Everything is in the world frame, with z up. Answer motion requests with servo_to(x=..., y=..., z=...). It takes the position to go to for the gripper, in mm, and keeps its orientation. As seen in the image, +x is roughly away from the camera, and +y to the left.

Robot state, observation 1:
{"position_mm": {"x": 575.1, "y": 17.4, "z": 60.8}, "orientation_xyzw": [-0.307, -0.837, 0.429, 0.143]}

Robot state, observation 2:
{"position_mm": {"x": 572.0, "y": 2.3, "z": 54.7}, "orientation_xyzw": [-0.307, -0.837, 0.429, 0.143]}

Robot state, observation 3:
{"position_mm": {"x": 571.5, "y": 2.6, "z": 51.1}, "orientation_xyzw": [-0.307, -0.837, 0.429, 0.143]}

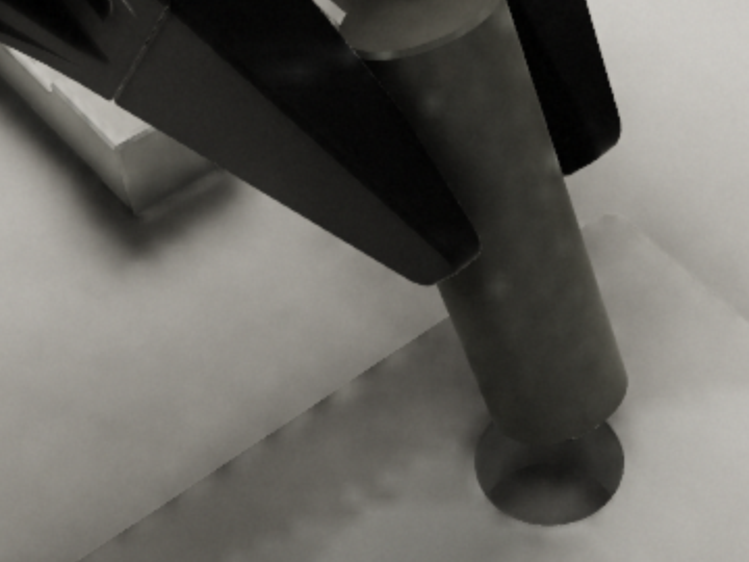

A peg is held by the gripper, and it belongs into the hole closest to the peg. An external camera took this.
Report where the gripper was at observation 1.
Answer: {"x": 575.1, "y": 17.4, "z": 60.8}
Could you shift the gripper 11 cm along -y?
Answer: servo_to(x=571.5, y=-107.4, z=51.1)
